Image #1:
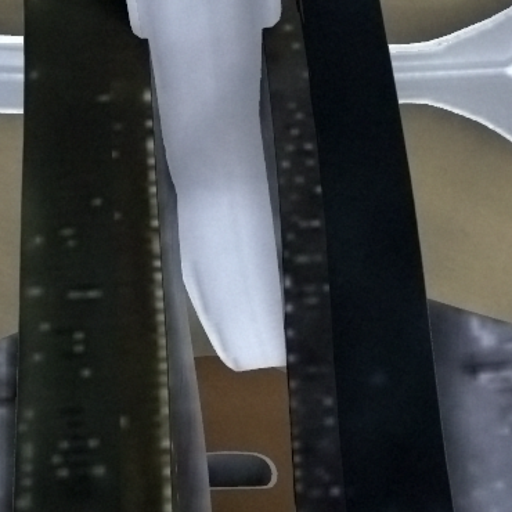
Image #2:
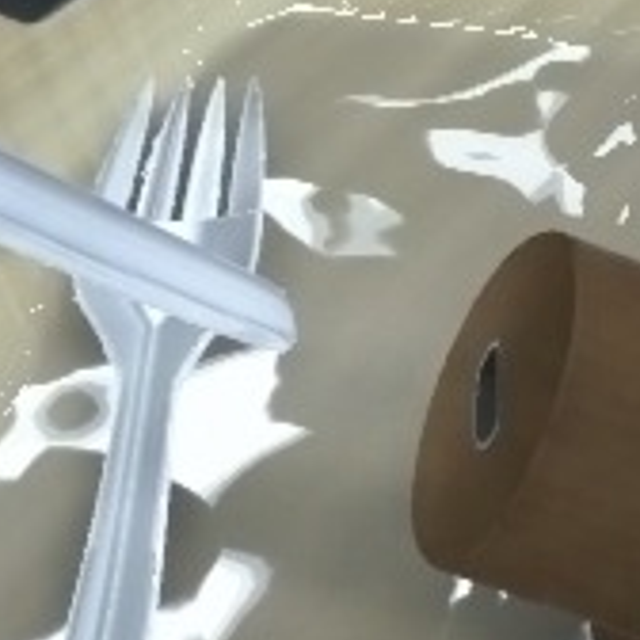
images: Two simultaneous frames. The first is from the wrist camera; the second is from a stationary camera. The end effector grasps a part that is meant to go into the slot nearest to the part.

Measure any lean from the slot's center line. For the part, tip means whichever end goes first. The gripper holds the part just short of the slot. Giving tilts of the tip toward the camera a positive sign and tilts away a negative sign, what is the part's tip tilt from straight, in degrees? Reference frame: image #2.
-21.2°
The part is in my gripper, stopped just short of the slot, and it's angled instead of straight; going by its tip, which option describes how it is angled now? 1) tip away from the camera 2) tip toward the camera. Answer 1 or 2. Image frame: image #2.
1
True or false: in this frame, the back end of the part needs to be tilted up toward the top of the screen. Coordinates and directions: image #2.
False
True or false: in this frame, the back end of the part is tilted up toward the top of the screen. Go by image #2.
True
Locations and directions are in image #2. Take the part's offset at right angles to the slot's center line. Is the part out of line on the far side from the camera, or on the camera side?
On the far side from the camera, 3.4 mm.
